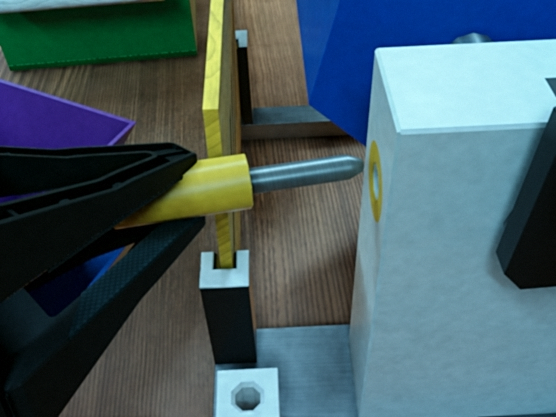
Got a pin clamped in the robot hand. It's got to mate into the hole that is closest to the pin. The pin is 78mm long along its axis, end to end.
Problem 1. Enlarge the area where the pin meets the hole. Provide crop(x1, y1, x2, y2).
crop(260, 110, 390, 240)
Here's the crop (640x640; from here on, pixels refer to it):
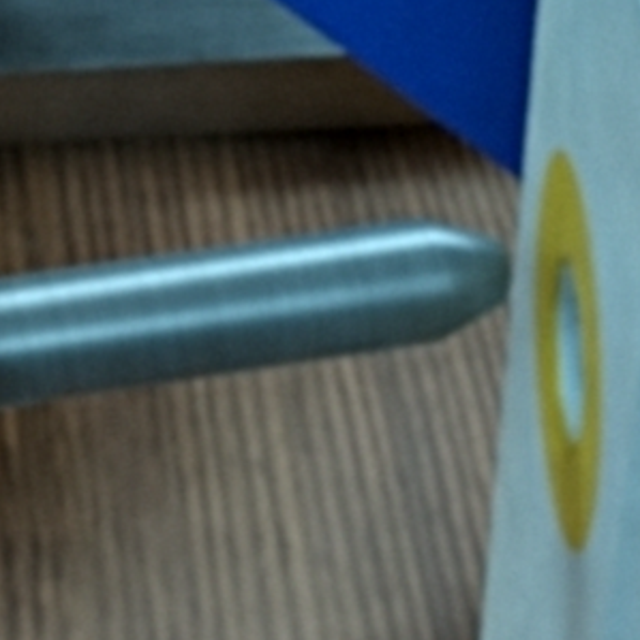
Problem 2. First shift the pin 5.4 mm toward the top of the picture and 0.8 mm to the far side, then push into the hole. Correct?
No. That move goes the wrong way. Tilt the pin's rear end 5° toward the top of the picture and 7° to the far side, pivoting on its leading end. Shift the pin 5.4 mm toward the bottom of the picture and 0.8 mm to the far side. Then push it straight in.
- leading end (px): (504, 270)
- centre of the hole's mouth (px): (566, 351)
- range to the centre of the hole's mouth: 19.9 cm
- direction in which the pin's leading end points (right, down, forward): [0.98, -0.15, 0.13]
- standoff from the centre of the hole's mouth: 3.8 mm
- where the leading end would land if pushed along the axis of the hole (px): (564, 267)
